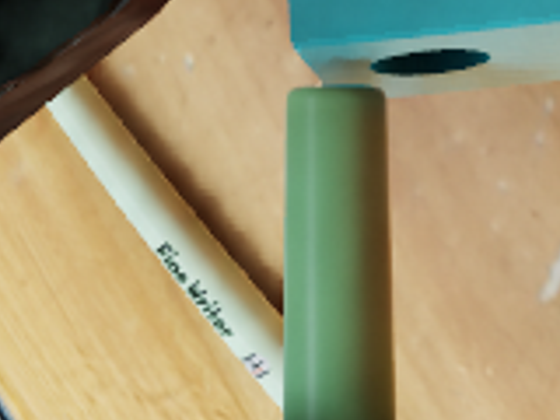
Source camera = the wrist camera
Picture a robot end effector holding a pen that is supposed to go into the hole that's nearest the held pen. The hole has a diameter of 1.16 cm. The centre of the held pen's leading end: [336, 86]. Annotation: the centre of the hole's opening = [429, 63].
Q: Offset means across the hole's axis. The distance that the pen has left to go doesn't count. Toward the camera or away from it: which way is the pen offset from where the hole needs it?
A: Toward
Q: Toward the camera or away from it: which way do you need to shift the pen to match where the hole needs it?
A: Away
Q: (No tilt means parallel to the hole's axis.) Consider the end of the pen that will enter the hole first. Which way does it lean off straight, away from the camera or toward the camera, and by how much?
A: Toward the camera, 9°
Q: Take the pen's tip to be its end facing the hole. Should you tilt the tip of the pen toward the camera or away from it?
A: away
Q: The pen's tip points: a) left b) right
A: b
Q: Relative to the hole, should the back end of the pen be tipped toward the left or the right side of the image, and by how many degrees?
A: Toward the right side, 4 degrees
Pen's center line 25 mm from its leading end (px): [338, 351]
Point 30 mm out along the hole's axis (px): [456, 378]
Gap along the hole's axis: 2.1 mm
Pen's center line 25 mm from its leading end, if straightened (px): [354, 356]
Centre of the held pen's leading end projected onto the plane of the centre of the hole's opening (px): [334, 64]
